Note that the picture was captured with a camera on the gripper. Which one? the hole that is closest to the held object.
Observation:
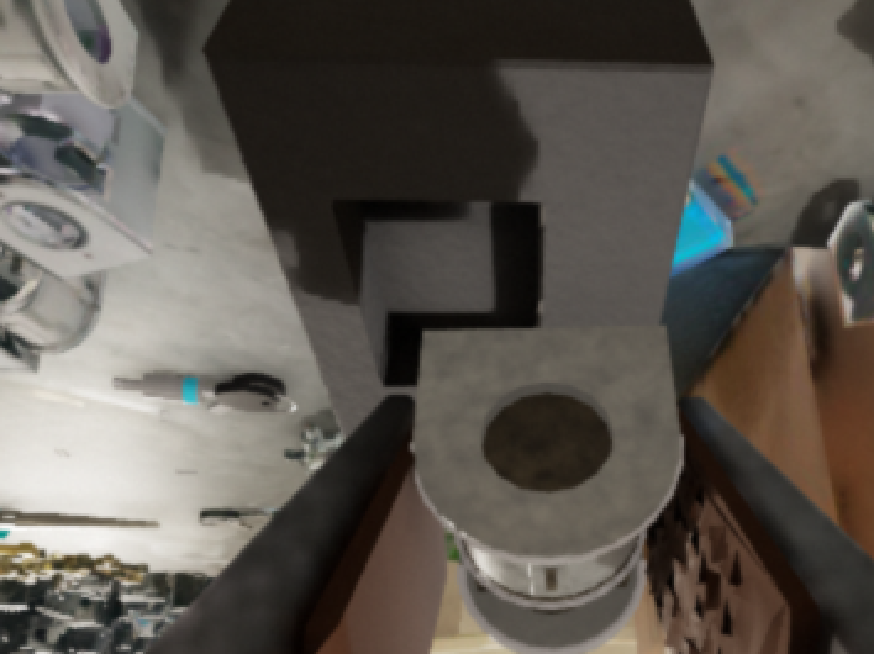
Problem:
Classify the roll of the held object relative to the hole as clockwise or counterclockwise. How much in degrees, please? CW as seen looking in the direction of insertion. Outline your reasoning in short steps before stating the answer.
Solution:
Across its leading end, its midline runs from (447, 423) to (647, 418)
Matched to the hole, that would run from (446, 421) to (647, 421)
So it's rolled about 3° counterclockwise
Answer: Counterclockwise, 3 degrees
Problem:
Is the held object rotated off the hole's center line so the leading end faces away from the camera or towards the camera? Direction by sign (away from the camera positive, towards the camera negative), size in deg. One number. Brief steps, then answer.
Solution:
Leading end at (547, 421)
20 mm back along its center line: (551, 550)
If it were straight, that would be at (553, 543)
The difference has a component of 7.3 px away from the camera
At about 4.08 px/mm, that's 7.3 / 4.08 = 1.8 mm
Its back end leans asin(1.8 / 20) = 5° that way, so its leading end points towards the camera
Answer: -5
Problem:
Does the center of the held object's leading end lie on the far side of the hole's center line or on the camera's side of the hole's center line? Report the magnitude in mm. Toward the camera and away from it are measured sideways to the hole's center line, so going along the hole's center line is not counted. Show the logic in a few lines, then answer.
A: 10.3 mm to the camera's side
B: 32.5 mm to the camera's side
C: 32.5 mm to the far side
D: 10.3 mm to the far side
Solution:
Leading end at (547, 421), hole at (451, 306)
Gap along the axis ≈ 35.6 mm
Pushed straight in, it lands at (540, 262)
Its miss has a component of 49.2 px towards the camera
Scale that way ≈ 4.76 px/mm
Offset = 49.2 / 4.76 = 10.3 mm
Answer: A
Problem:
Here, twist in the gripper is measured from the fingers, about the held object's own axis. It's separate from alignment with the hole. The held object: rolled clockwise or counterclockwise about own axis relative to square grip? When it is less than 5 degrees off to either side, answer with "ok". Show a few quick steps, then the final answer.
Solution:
Across its leading end, its midline runs from (447, 423) to (647, 418)
Square in the fingers, that would run from (447, 421) to (647, 421)
So it's rolled about 2° counterclockwise
Answer: ok
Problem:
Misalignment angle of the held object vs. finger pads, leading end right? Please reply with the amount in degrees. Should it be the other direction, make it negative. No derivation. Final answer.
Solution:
0
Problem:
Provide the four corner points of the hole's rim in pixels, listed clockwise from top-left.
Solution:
(330, 199), (544, 202), (540, 386), (380, 386)
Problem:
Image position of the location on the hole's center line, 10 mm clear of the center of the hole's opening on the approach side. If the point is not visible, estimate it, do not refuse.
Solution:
(448, 345)
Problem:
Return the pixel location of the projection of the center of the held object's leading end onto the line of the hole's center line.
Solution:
(441, 463)
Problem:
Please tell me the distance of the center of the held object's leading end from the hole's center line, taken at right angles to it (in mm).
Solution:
18.6 mm
